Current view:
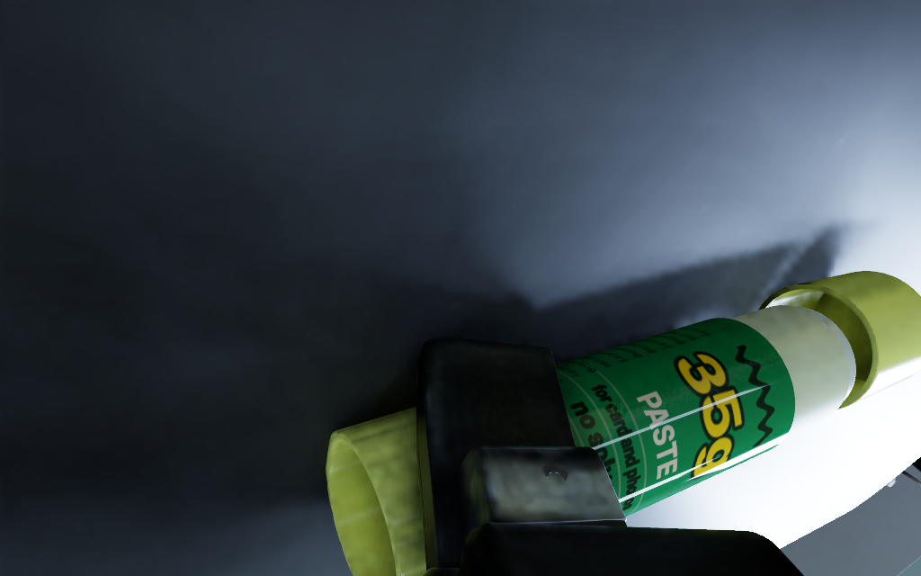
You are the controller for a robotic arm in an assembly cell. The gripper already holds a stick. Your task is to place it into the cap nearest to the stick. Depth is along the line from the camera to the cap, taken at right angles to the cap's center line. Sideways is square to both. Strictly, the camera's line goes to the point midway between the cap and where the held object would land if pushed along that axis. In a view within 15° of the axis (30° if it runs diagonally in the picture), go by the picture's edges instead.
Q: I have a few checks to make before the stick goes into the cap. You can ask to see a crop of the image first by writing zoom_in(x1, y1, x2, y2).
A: zoom_in(421, 76, 921, 576)
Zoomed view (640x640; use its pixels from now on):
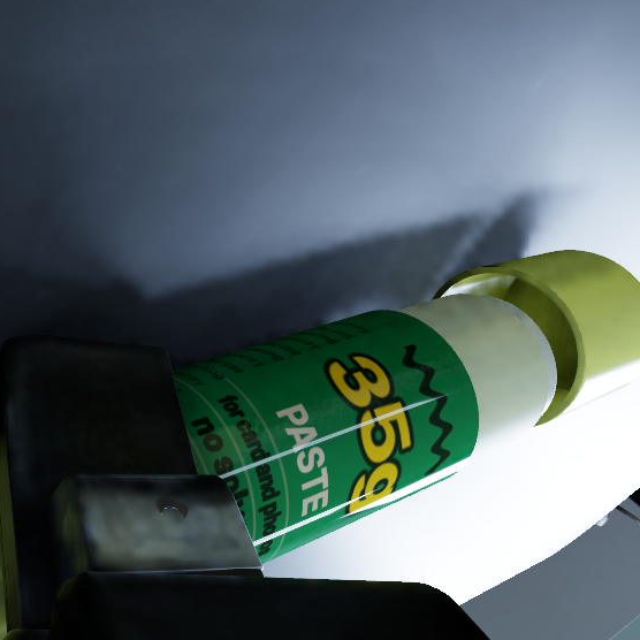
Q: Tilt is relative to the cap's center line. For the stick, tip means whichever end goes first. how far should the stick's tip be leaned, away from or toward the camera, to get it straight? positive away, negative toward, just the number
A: +6°
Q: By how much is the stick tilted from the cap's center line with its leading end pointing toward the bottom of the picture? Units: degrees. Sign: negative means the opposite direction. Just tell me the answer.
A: -1
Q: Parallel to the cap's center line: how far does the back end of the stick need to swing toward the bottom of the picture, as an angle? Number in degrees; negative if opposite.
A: -1
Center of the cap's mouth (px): (497, 347)
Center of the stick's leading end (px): (489, 361)
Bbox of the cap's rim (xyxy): [428, 274, 576, 421]
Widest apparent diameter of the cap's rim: 160 px
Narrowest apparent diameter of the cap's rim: 136 px
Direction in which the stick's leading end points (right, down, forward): [0.86, -0.18, 0.48]
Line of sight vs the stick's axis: 37°
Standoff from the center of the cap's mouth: 3.7 mm
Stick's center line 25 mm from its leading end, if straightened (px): (407, 389)
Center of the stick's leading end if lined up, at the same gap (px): (486, 351)
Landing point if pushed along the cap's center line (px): (500, 357)
